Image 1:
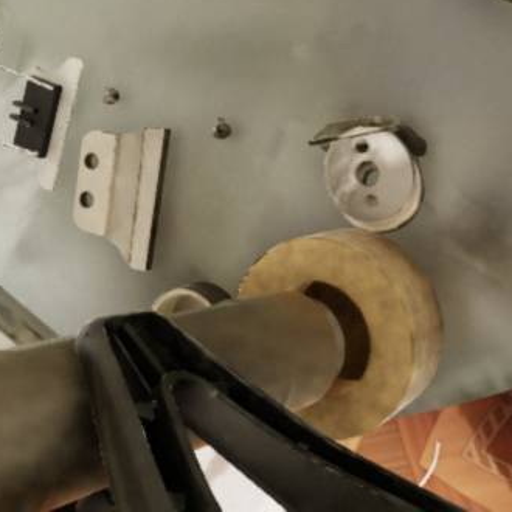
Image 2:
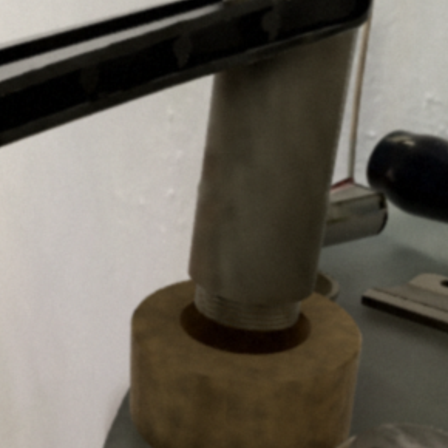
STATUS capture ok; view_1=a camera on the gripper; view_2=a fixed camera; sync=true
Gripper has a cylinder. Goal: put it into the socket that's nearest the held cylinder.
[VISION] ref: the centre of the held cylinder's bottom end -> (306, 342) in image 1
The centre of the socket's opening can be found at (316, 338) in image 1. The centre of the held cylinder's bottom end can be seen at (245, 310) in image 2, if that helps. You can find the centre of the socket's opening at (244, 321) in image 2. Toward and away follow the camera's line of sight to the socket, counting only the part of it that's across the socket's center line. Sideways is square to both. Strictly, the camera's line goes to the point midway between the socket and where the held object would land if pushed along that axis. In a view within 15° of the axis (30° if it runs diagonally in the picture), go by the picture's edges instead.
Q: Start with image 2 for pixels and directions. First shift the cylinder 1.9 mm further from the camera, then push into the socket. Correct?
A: Not yet. That move goes the wrong way. Swing the cylinder's rear end 4 degrees to the left and 5 degrees nearer to the camera, pivoting on its leading end. Move the cylinder 1.9 mm nearer to the camera. Then slide it straight in.
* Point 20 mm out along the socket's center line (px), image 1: (267, 361)
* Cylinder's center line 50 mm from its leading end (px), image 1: (130, 396)
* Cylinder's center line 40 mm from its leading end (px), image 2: (278, 91)
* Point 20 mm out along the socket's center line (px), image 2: (252, 217)
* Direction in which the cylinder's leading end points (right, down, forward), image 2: [-0.11, 0.95, 0.28]
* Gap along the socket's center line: 1.3 mm
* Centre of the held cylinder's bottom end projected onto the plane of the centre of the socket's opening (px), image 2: (245, 316)
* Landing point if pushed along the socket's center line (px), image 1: (308, 341)

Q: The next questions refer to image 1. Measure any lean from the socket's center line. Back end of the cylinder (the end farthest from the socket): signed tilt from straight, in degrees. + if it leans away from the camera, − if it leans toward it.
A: 4°

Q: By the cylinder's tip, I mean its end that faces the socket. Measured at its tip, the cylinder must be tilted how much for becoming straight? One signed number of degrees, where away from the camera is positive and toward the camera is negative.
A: +4°

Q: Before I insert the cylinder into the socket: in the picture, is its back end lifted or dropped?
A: Lifted
